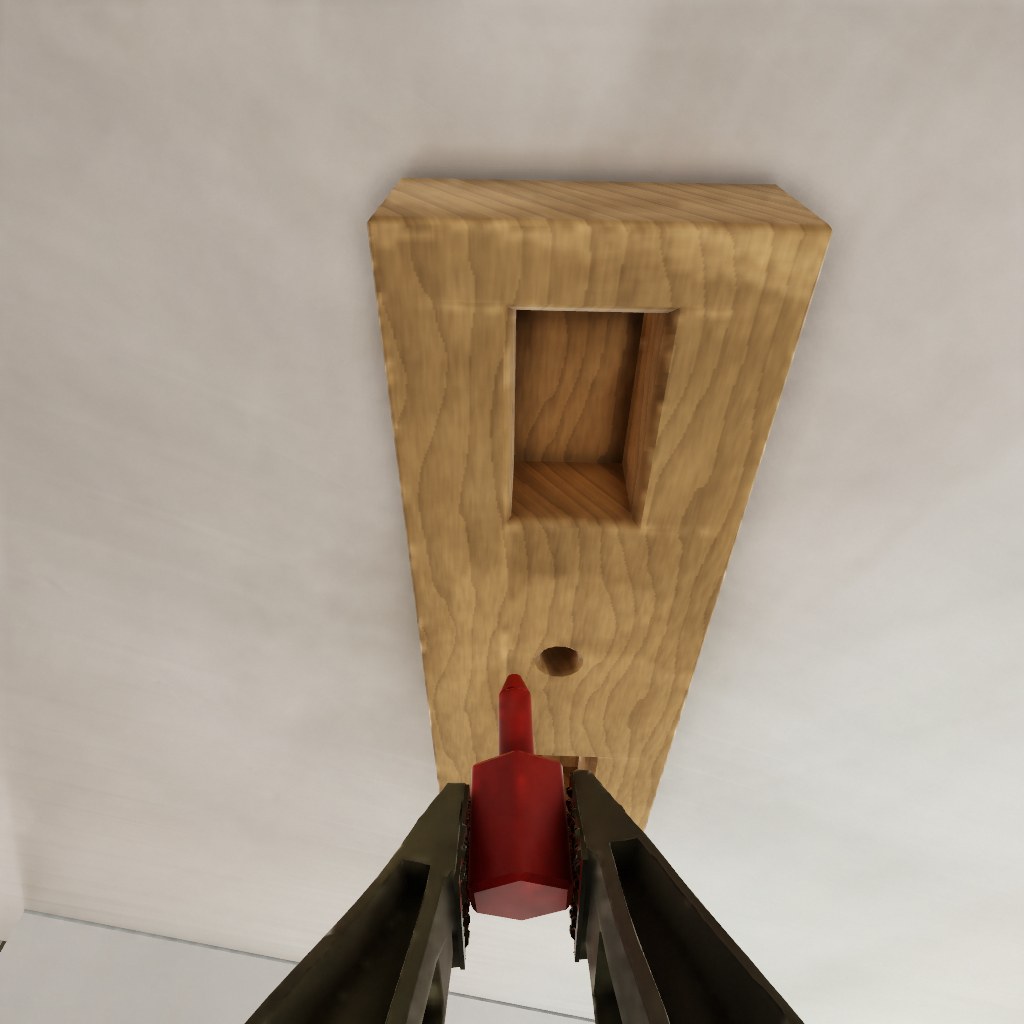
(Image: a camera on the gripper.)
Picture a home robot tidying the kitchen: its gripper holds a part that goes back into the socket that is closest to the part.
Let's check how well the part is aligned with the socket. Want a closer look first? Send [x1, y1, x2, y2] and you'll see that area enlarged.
[400, 590, 630, 820]
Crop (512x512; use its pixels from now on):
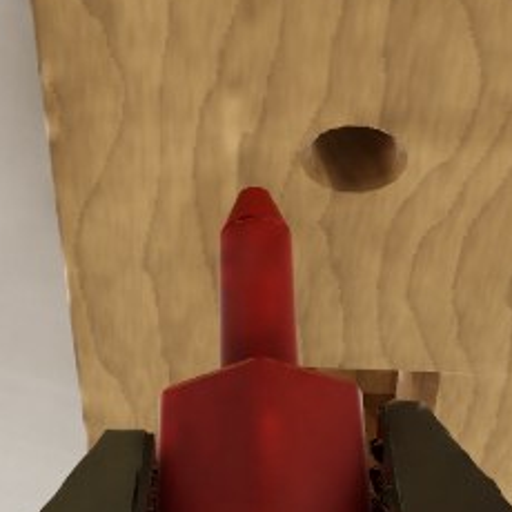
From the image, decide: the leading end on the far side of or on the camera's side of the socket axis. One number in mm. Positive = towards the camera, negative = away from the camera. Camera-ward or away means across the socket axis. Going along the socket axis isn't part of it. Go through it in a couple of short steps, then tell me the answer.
Leading end at (254, 194), socket at (354, 160)
Gap along the axis ≈ 7.1 mm
Pushed straight in, it lands at (256, 136)
Its miss has a component of 22.9 px towards the camera
Scale that way ≈ 6.15 px/mm
Offset = 22.9 / 6.15 = 3.7 mm
So: +3.7
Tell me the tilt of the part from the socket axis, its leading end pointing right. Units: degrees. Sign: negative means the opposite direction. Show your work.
Leading end at (254, 194)
20 mm back along its center line: (260, 386)
If it were straight, that would be at (247, 385)
The difference has a component of 12.7 px right
At about 11.47 px/mm, that's 12.7 / 11.47 = 1.1 mm
Its rear end leans asin(1.1 / 20) = 3° that way, so its leading end points left
So: -3
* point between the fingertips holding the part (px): (263, 468)
